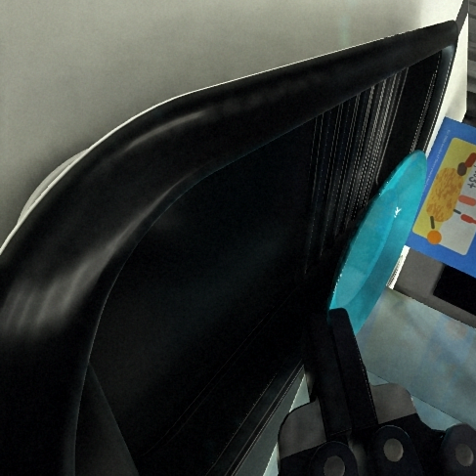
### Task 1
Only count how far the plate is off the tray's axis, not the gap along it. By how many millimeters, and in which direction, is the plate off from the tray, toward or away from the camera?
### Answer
6.6 mm away from the camera

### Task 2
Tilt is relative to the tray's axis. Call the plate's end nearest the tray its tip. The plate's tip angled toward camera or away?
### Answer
away

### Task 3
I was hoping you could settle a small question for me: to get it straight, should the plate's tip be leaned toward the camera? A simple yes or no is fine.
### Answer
Yes

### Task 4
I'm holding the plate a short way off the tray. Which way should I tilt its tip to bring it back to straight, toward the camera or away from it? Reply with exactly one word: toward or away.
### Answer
toward

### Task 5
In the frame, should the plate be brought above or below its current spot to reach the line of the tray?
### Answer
Above
